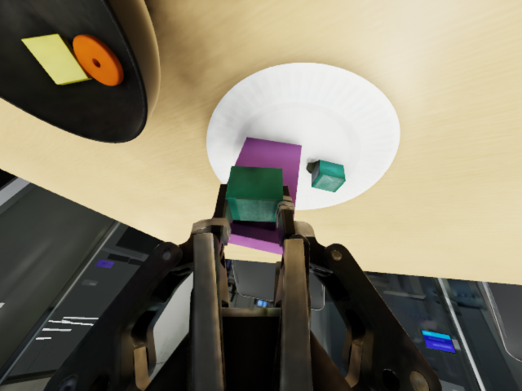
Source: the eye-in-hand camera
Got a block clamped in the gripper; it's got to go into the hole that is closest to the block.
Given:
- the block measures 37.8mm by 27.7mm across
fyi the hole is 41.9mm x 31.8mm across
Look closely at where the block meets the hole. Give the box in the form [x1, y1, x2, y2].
[200, 160, 300, 260]
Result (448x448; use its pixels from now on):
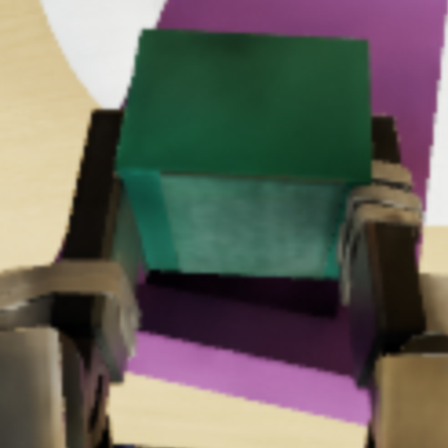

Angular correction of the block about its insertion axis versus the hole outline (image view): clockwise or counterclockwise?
clockwise

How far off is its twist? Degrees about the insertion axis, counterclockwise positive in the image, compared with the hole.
+10
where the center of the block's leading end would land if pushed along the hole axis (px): [248, 222]

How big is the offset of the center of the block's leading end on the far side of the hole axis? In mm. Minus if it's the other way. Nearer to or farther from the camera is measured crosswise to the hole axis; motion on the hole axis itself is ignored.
+1.7

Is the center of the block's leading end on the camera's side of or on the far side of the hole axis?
far side

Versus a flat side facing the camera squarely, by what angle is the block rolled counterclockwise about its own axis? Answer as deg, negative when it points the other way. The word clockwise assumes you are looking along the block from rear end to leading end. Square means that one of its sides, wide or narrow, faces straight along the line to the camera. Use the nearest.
-3
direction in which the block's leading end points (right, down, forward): [-0.03, 0.51, 0.86]

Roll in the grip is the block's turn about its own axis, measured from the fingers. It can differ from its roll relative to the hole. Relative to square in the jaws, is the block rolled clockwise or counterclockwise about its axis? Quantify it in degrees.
clockwise, 2 degrees
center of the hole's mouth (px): [247, 229]
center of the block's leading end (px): [248, 213]
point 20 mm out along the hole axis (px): [246, 175]

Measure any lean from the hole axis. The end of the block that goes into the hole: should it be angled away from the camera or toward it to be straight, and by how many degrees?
Toward the camera, 4°

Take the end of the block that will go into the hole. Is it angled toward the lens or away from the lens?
Away from the lens
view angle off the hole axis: 29 degrees
